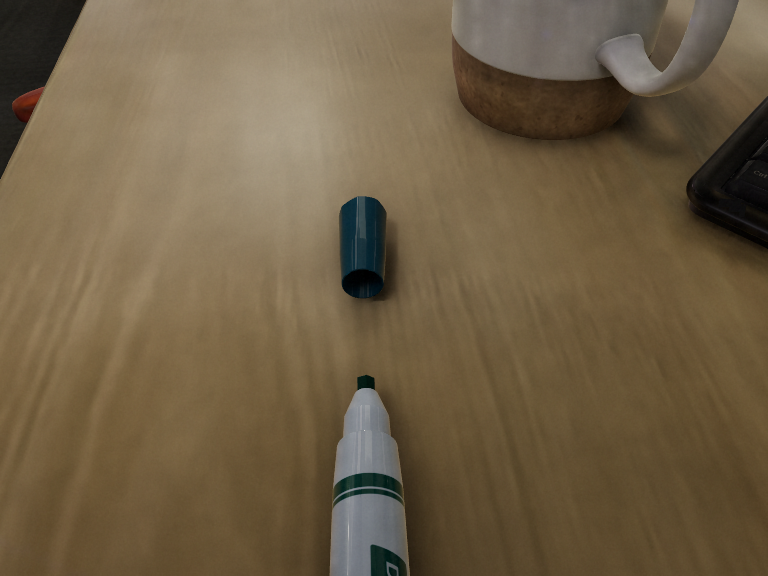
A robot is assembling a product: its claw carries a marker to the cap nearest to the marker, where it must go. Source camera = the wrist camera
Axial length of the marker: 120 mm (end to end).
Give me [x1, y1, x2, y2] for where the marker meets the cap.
[210, 180, 540, 510]
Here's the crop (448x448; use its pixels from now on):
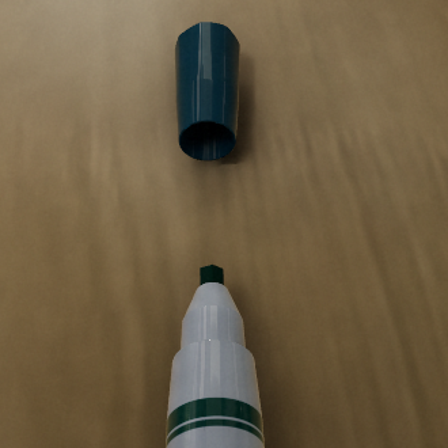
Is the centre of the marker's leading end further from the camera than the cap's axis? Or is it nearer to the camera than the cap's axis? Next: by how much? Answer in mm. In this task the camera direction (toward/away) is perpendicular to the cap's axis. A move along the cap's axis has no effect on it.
nearer, 3.1 mm
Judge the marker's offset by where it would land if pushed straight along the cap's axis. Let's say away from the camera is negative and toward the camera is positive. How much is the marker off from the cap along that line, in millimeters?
+3.1 mm
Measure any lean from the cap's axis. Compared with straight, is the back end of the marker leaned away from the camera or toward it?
Toward the camera
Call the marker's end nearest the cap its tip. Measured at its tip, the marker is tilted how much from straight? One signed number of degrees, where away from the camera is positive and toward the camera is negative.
+2.6°
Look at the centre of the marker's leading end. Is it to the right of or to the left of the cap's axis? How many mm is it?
right, 0.4 mm
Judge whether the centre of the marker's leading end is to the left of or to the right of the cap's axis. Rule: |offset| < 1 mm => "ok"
ok
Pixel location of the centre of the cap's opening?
[207, 141]
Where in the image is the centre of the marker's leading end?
[209, 265]
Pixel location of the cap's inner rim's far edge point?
[207, 160]
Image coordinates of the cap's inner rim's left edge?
[180, 141]
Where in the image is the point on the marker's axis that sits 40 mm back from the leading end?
[211, 439]
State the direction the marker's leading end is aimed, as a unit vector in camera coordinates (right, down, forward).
[-0.03, -0.68, 0.73]
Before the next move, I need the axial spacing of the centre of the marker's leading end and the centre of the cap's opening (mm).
39.8 mm
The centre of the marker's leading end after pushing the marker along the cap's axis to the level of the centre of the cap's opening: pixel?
[208, 132]
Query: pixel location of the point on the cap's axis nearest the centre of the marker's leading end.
[207, 274]
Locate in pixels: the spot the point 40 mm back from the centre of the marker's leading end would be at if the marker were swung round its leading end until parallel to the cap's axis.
[209, 445]
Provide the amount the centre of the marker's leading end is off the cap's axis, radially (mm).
3.1 mm
